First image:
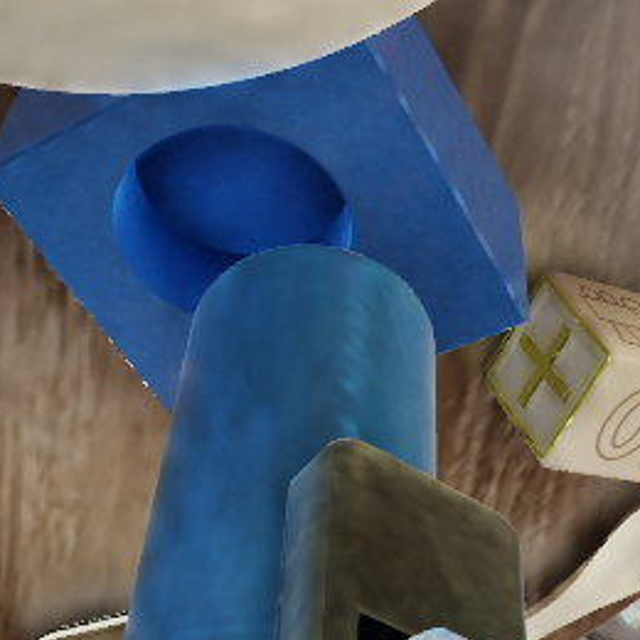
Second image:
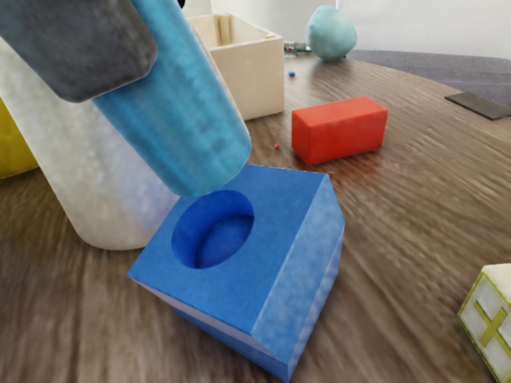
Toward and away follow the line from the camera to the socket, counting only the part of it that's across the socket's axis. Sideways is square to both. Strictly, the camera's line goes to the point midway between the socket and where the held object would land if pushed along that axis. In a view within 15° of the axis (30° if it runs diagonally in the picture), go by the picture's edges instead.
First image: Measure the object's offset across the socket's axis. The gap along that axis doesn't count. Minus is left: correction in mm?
-12 mm
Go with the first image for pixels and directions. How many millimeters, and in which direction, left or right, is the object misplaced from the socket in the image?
12 mm, right
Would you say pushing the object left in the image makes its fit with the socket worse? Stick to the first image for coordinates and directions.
No
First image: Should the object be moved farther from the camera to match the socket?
Yes
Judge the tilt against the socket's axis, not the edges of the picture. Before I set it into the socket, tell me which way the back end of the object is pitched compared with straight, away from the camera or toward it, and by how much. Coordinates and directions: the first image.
Toward the camera by 2°
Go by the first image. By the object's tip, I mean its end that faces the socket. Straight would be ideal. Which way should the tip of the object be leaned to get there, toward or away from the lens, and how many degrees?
Toward the lens, 2°
